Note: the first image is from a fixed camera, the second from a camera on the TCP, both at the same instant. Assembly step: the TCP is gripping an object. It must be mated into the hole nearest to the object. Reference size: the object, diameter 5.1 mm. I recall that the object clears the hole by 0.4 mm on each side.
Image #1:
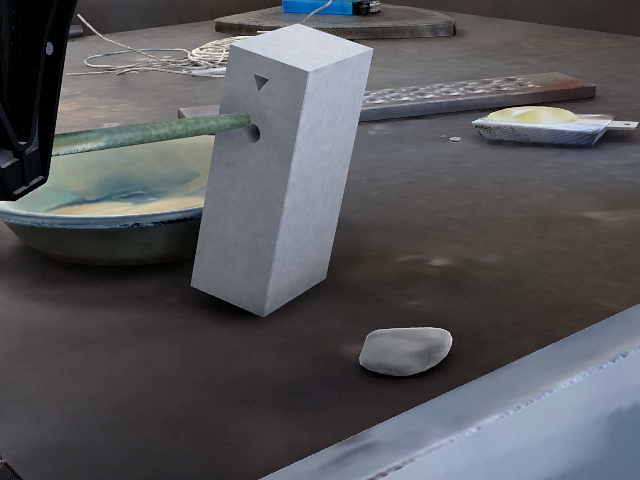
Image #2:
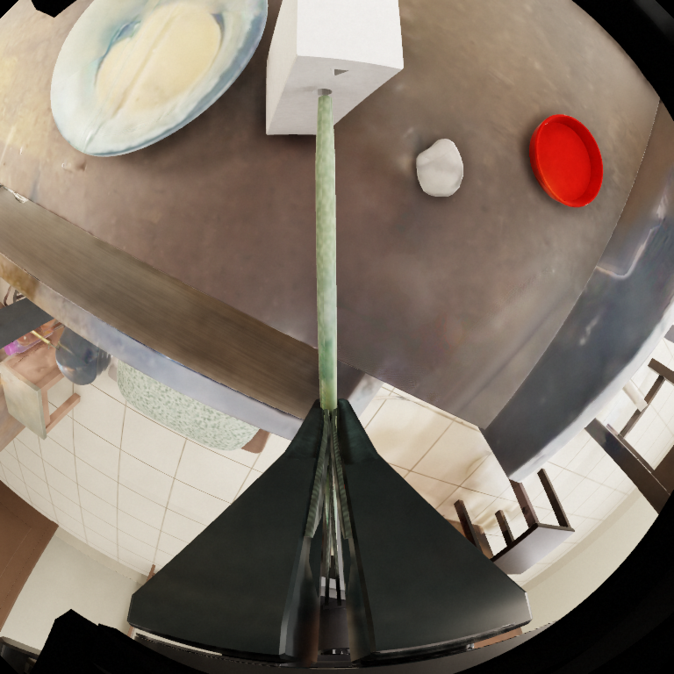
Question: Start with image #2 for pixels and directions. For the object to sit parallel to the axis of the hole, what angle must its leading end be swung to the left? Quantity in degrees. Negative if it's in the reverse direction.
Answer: 1

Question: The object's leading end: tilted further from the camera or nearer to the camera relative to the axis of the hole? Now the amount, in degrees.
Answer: further, 8°

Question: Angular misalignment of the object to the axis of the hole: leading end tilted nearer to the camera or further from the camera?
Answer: further

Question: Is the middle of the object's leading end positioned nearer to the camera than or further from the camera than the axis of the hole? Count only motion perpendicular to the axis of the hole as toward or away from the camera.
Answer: nearer

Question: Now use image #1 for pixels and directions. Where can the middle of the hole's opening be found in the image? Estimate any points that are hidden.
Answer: (251, 133)

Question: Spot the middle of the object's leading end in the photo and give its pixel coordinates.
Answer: (246, 119)

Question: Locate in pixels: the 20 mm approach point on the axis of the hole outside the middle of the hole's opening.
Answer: (212, 148)

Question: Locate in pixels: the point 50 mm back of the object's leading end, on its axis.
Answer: (138, 134)

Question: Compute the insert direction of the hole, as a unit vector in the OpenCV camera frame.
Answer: [0.48, -0.28, 0.83]

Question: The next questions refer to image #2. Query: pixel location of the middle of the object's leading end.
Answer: (325, 95)

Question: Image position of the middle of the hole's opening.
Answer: (322, 92)

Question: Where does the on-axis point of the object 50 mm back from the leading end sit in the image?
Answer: (326, 267)

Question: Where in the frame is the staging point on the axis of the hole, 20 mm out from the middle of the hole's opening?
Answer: (323, 153)

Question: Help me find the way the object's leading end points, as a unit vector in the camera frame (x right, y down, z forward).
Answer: [-0.01, -0.97, -0.25]

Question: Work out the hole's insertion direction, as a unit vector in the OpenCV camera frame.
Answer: [-0.02, -0.93, -0.37]

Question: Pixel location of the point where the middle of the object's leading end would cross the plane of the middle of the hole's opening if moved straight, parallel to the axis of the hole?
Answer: (324, 86)

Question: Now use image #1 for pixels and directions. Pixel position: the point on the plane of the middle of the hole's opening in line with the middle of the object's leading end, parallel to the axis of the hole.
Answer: (252, 117)

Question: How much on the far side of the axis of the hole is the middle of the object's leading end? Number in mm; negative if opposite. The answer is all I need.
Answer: -2.4

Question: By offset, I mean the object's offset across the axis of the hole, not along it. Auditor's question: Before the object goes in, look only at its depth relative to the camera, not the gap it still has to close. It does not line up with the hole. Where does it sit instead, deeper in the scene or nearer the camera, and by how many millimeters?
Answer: Nearer the camera, 2.4 mm
